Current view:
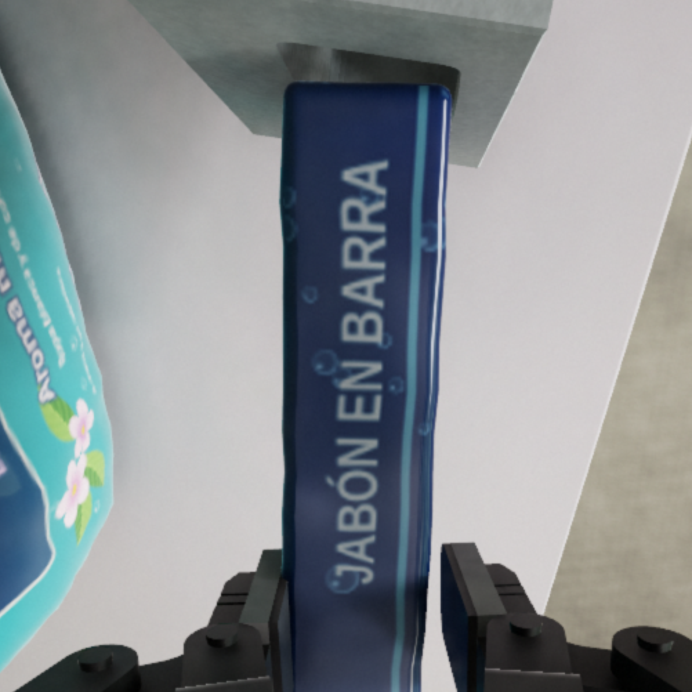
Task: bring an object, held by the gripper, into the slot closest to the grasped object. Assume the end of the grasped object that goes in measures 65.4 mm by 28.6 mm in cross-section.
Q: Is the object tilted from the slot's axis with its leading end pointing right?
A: no
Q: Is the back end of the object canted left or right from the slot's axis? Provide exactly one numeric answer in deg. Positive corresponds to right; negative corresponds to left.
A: +7
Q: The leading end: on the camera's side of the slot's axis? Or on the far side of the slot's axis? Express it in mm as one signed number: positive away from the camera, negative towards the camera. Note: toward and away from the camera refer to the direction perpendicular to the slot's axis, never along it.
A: -0.8
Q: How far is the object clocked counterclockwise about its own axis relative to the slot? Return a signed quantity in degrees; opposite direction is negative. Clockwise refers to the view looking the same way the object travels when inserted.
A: -4
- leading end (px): (366, 119)
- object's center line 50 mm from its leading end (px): (359, 372)
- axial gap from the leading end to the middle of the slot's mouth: 2.7 mm
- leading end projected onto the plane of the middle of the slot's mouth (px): (368, 105)
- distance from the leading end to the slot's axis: 2.1 mm
